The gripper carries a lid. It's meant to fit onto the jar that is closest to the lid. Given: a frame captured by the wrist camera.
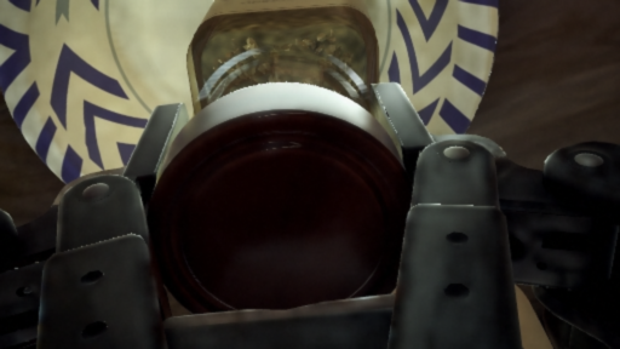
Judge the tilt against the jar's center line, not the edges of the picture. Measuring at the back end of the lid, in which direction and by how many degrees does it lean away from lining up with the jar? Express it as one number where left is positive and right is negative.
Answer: -3°
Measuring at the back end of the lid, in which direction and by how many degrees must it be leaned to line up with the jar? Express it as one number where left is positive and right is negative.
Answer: +3°
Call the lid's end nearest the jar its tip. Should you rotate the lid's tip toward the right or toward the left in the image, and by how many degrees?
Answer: Toward the right, 3°
